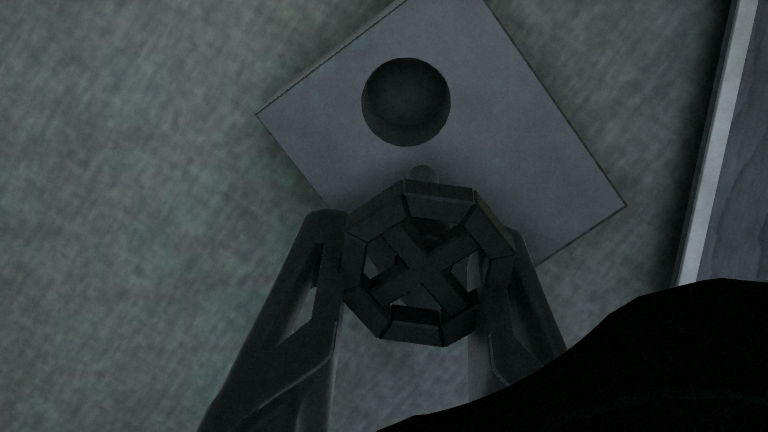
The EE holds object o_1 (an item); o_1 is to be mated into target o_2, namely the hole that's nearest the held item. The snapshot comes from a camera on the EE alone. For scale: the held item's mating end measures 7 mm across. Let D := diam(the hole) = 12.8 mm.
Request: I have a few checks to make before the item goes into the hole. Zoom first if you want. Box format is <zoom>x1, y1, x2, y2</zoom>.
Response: <zoom>270, 30, 620, 380</zoom>
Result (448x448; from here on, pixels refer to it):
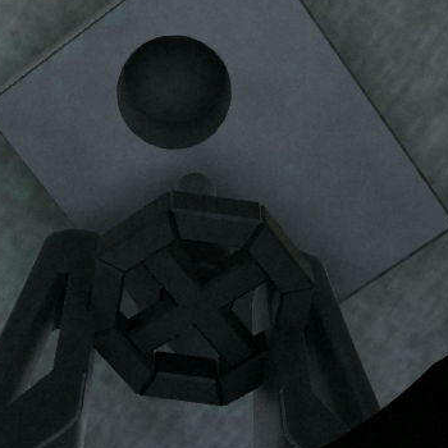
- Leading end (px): (195, 182)
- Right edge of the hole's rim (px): (231, 93)
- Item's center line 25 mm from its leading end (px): (197, 297)
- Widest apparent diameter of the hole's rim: 115 px
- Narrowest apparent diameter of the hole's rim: 113 px
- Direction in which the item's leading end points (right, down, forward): [0.03, -0.47, 0.88]
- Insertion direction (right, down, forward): [0.03, -0.28, 0.96]
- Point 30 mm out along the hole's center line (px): (171, 148)

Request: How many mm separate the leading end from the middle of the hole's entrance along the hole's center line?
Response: Unclear when looking along the axis: roughly 0 to 12 mm. A look from the side would settle it.
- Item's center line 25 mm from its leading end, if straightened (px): (197, 247)
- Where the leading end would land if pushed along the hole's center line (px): (195, 176)

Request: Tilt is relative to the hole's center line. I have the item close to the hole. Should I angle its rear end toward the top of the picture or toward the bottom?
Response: Top

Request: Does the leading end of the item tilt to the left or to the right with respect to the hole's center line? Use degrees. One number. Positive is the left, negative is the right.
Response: 0

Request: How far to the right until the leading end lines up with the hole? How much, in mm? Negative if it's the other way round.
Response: -2

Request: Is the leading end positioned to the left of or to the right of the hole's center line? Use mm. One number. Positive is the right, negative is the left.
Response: 2

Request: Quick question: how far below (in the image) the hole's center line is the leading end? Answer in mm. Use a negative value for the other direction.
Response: 10
